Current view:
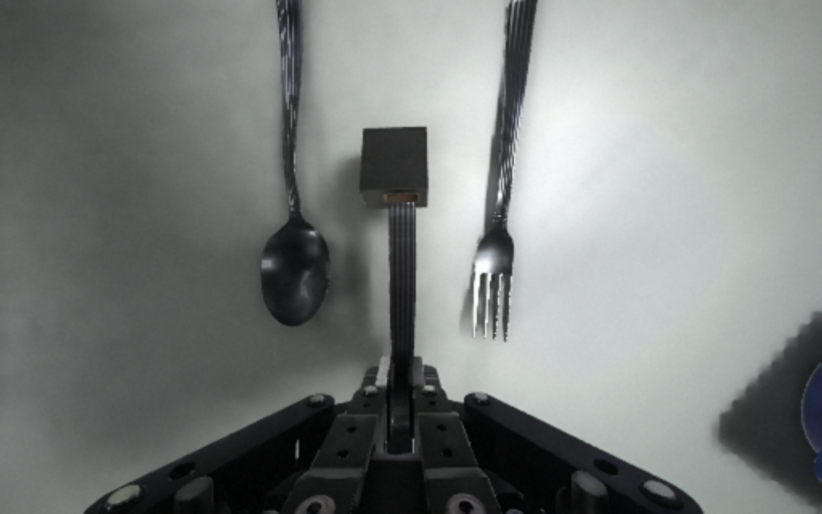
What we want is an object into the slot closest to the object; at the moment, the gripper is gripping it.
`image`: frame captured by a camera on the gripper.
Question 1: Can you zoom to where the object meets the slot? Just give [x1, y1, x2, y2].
[330, 120, 500, 290]
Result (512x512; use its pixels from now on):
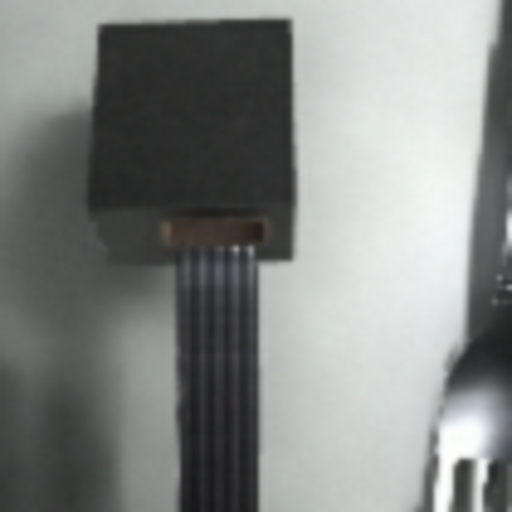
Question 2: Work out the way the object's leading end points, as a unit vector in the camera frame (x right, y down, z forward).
[0.01, -0.96, -0.27]
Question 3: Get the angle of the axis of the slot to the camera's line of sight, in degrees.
59
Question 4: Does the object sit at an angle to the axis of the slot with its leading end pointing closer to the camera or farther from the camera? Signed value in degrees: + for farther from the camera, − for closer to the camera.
-35
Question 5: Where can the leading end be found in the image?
(216, 244)
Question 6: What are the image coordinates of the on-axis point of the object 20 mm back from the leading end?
(217, 375)
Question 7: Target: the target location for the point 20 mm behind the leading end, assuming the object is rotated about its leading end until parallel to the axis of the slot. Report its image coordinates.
(215, 369)
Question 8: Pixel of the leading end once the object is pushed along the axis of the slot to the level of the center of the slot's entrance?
(217, 232)
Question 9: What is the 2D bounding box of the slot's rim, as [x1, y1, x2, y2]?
[164, 219, 264, 245]
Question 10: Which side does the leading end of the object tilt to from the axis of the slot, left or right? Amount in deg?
1° left
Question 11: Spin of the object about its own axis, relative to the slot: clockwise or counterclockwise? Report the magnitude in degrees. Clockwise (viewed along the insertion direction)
8° clockwise
